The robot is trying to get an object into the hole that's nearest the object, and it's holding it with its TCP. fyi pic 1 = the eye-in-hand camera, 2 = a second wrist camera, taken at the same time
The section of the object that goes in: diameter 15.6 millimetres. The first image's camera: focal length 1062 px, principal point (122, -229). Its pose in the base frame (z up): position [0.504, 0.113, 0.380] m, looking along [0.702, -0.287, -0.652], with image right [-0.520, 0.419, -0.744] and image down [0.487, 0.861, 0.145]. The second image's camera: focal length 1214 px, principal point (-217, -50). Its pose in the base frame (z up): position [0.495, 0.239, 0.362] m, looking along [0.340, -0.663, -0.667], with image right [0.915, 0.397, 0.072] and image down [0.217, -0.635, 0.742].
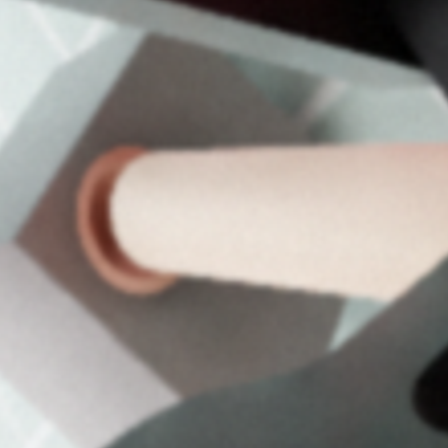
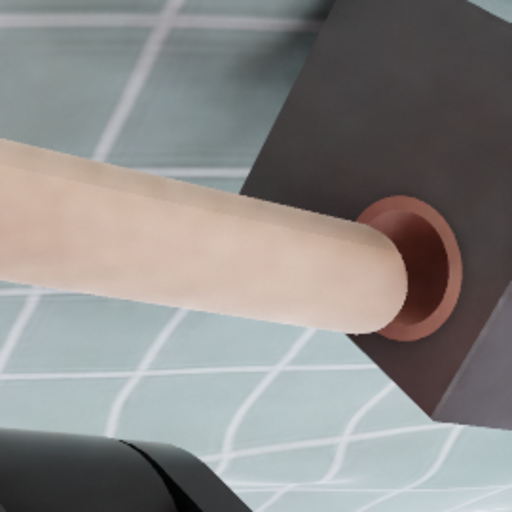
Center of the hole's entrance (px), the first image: (137, 217)
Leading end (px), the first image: (148, 209)
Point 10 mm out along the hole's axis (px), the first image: (173, 204)
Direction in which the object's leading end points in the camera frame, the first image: [-0.51, 0.31, 0.80]
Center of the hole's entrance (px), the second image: (399, 267)
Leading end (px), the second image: (364, 279)
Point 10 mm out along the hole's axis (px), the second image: (348, 258)
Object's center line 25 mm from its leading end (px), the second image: (258, 259)
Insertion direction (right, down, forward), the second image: [0.91, 0.22, 0.34]
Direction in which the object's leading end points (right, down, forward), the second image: [0.82, 0.25, 0.52]
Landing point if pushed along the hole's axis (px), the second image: (402, 286)
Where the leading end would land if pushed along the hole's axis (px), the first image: (121, 219)

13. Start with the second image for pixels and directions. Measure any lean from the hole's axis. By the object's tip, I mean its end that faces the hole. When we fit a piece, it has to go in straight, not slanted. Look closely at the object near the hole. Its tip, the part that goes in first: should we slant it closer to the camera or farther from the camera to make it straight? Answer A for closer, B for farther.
A

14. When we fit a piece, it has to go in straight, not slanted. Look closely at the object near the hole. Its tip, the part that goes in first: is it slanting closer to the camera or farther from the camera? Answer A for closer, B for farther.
B

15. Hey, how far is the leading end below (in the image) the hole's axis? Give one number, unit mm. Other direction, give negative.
3

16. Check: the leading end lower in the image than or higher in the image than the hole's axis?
Lower

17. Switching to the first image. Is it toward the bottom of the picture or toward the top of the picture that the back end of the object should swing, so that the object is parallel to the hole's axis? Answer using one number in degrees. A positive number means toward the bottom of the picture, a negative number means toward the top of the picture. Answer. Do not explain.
-11

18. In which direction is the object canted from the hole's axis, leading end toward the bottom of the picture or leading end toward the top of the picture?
Up
